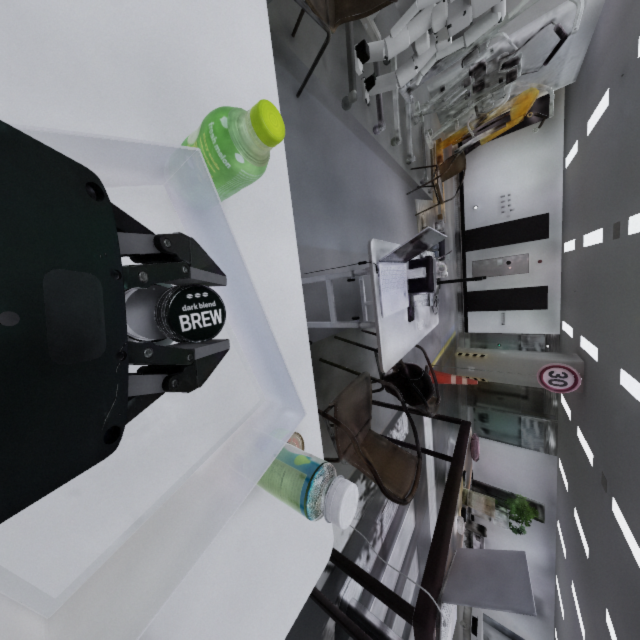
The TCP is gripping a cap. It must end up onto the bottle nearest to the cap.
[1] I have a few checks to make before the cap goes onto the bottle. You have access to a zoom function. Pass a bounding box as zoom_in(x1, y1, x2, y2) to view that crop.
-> zoom_in(90, 230, 280, 420)
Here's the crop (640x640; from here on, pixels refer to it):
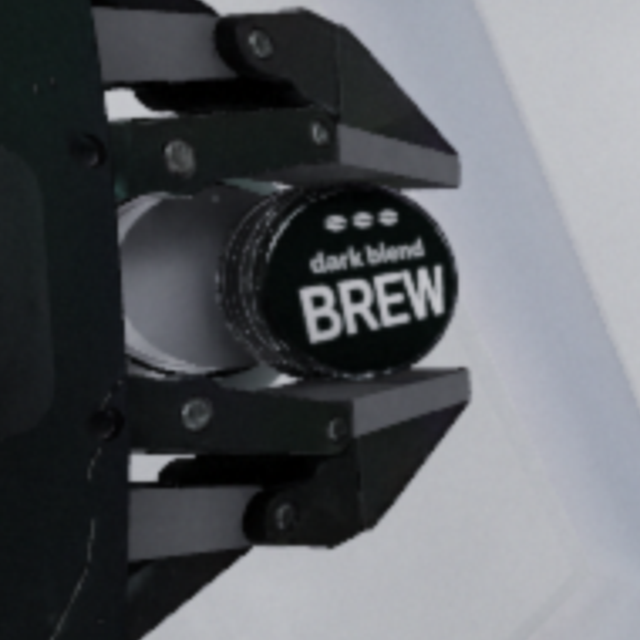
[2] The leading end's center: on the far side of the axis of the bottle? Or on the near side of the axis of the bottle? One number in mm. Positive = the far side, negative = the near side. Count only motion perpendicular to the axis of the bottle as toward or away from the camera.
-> 14.9
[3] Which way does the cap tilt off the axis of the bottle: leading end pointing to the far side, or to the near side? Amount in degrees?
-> 1 degree to the near side
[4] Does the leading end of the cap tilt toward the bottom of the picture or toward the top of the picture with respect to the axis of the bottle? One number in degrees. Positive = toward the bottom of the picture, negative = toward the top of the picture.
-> -1
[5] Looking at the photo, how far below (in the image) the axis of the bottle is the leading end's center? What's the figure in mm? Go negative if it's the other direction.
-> 2.4
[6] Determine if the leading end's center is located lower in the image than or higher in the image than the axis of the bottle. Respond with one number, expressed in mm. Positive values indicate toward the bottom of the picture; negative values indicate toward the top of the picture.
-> 2.4
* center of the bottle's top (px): (231, 277)
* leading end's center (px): (325, 283)
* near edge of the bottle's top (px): (113, 285)
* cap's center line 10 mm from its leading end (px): (349, 282)
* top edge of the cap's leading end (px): (313, 186)
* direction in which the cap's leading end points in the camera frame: [-0.81, 0.00, 0.59]
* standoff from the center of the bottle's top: 3.0 mm
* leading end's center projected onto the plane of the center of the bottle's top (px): (318, 283)
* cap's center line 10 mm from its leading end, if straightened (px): (348, 281)
